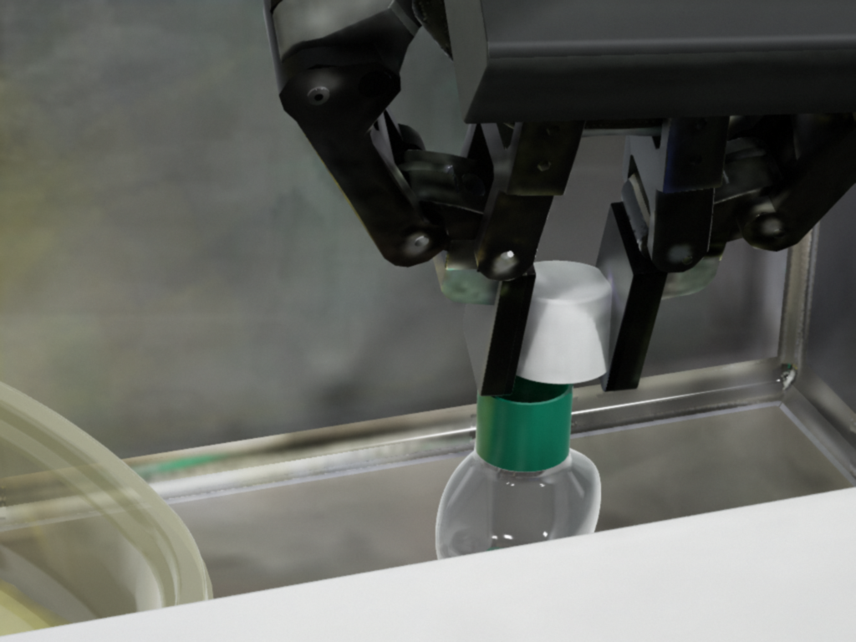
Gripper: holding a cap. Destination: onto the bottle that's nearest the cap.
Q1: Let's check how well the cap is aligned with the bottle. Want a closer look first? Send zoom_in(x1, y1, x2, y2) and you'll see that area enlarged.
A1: zoom_in(400, 200, 710, 510)
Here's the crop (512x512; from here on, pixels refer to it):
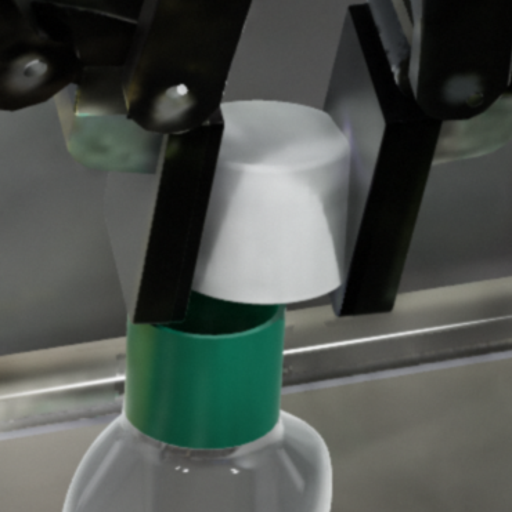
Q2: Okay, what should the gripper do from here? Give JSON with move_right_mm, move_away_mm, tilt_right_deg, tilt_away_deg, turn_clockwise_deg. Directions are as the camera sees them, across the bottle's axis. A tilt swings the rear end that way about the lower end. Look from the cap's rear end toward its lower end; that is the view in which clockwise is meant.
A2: {"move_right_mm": -6.4, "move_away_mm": -1.3, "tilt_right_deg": 1, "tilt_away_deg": -4, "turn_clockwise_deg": 0}
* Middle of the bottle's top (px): (207, 299)
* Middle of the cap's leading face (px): (258, 267)
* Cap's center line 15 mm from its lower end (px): (263, 159)
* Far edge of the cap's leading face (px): (260, 231)
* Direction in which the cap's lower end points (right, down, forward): [-0.02, 0.92, 0.40]
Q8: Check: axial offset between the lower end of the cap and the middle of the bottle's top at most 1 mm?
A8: No
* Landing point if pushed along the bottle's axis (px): (257, 297)
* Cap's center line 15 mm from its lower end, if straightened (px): (264, 163)
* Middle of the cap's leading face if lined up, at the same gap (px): (208, 269)
